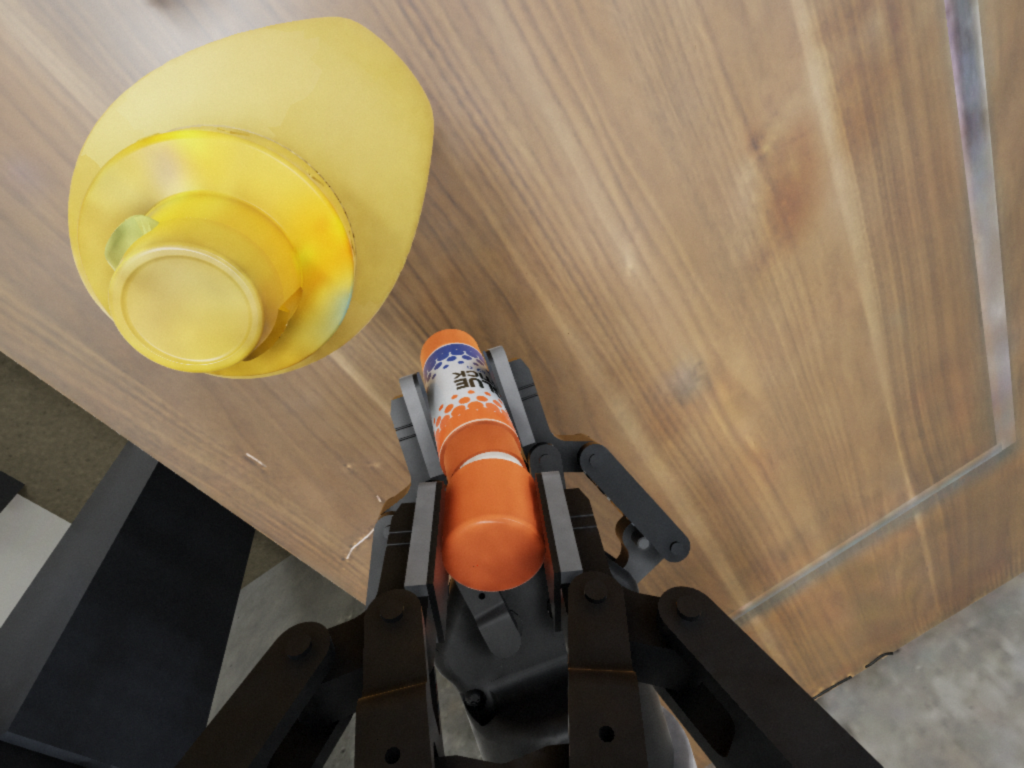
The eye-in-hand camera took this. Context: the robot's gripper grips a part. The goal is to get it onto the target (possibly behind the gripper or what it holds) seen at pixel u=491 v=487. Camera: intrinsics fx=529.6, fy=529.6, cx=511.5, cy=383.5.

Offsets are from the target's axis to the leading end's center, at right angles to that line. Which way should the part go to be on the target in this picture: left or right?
right
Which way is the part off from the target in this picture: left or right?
left
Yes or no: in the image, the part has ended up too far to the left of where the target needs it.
Yes
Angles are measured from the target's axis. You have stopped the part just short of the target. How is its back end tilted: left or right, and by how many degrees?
Left, 10.2°
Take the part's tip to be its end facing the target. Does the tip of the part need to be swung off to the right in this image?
No.
